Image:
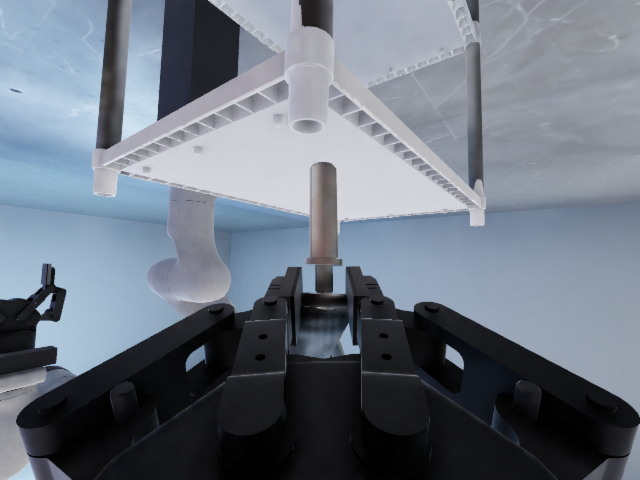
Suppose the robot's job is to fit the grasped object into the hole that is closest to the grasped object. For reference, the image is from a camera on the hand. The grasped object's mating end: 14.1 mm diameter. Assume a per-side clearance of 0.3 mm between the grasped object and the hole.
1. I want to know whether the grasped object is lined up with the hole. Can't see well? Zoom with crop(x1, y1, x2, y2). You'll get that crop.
crop(200, 70, 410, 280)
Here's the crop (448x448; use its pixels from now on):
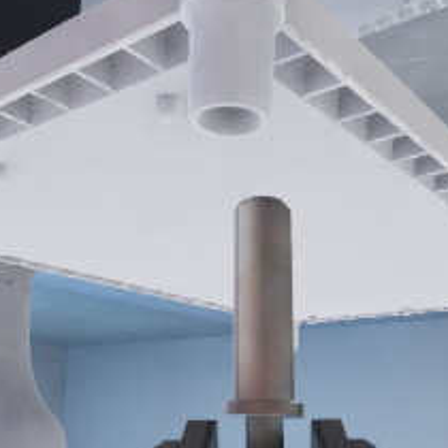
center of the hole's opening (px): (230, 121)
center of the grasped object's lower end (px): (262, 202)
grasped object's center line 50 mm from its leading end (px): (257, 411)
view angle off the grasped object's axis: 73 degrees
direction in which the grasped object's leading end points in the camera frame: [0.02, -1.00, 0.06]
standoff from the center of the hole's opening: 19.6 mm
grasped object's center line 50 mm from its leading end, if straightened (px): (258, 411)
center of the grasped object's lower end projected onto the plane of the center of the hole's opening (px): (263, 122)
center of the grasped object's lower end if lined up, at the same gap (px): (228, 201)

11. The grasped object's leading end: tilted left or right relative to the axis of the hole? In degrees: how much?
0 degrees

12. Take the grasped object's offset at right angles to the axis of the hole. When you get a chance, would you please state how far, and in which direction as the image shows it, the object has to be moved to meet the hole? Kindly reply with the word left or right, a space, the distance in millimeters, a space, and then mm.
left 8.1 mm

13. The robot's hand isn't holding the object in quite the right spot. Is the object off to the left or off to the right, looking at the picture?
It's off to the right.

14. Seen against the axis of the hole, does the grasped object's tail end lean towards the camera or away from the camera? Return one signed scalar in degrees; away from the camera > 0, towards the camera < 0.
+2
